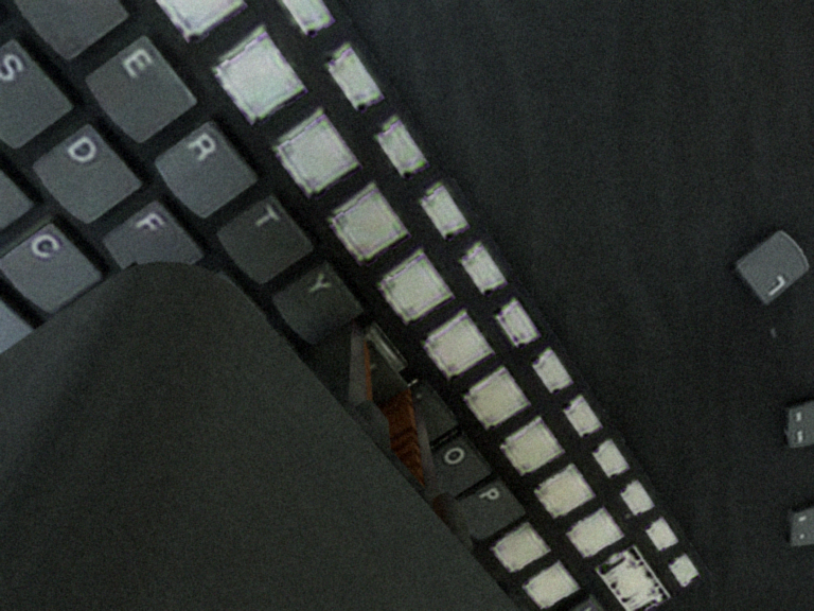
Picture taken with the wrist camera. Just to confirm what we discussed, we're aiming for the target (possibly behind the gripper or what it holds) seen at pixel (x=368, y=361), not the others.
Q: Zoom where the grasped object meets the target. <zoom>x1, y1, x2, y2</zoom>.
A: <zoom>280, 300, 460, 480</zoom>
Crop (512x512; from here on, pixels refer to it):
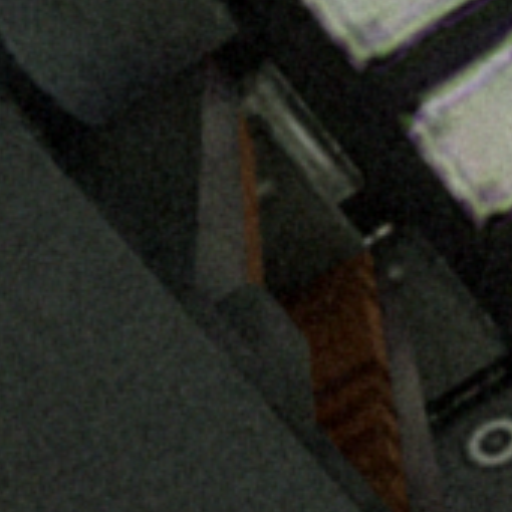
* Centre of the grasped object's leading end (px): (235, 226)
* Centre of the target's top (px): (252, 172)
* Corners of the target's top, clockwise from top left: (134, 160), (272, 67), (366, 184), (232, 273)
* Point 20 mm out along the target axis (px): (291, 309)
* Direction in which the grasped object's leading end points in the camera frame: [-0.07, -0.46, 0.89]
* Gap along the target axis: 3 mm
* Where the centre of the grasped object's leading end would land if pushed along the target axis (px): (231, 210)
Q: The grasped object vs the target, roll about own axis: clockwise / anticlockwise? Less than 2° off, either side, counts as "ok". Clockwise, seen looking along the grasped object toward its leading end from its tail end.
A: ok
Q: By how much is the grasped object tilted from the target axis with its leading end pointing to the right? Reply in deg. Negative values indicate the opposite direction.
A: 7
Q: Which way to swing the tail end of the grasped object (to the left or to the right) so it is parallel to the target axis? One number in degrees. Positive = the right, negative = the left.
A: 7
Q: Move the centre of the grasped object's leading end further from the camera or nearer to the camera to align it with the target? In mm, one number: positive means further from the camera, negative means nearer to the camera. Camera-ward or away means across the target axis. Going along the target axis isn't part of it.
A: -3
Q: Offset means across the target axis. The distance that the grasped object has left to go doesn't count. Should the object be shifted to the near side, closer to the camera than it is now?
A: Yes
